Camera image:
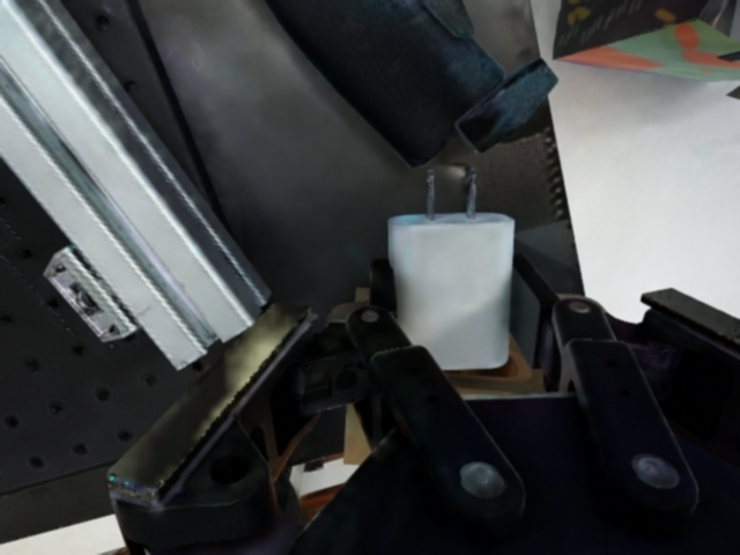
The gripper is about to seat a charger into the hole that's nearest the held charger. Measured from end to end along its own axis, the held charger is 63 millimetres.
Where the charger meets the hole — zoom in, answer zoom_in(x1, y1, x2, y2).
zoom_in(200, 130, 570, 500)
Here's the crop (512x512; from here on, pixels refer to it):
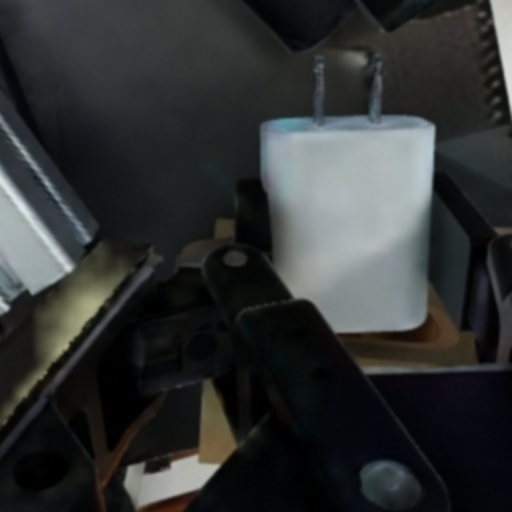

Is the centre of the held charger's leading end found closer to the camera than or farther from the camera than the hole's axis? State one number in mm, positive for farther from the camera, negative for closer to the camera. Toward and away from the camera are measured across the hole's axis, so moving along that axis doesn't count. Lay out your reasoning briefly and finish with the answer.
Leading end at [343, 313], hole at [362, 316]
Gap along the axis ≈ 4.7 mm
Pushed straight in, it lands at [340, 330]
Its miss has a component of 17.8 px closer to the camera
Scale that way ≈ 1.69 px/mm
Offset = 17.8 / 1.69 = 10.5 mm
Final answer: -10.5

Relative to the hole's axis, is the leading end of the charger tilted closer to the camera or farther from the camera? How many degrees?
closer, 1°

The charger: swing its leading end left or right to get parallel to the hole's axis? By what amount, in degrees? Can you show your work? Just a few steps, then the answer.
Leading end at [343, 313]
50 mm back along its center line: [345, 111]
If it were straight, that would be at [375, 113]
The difference has a component of 30.7 px left
At about 4.45 px/mm, that's 30.7 / 4.45 = 6.9 mm
Its back end leans asin(6.9 / 50) = 8° that way, so its leading end points right
Final answer: left, 8°
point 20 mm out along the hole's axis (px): [374, 245]
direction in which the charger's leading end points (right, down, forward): [0.03, 0.97, 0.26]
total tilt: 8°
